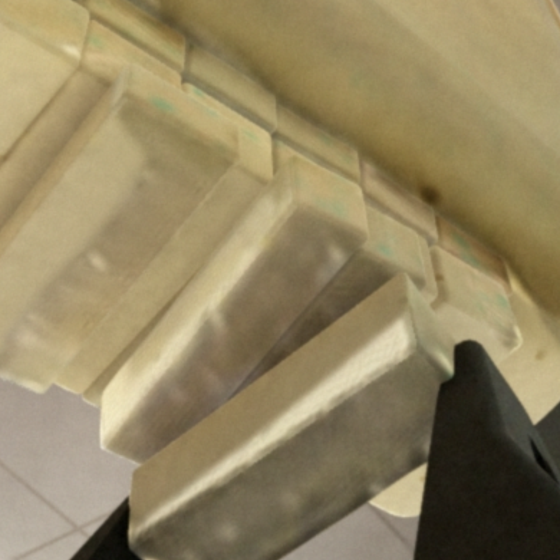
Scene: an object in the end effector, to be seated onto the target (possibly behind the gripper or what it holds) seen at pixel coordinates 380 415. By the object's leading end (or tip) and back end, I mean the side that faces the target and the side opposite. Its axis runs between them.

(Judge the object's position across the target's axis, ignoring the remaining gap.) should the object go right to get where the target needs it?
yes
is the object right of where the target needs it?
no
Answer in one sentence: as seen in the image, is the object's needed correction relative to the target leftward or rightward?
Its needed correction is rightward.
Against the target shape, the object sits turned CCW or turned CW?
CW
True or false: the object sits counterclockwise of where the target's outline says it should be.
False.
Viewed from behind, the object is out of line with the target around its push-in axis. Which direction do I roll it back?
Counterclockwise
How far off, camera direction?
22.2 mm too close to the camera.
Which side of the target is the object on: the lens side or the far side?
the lens side
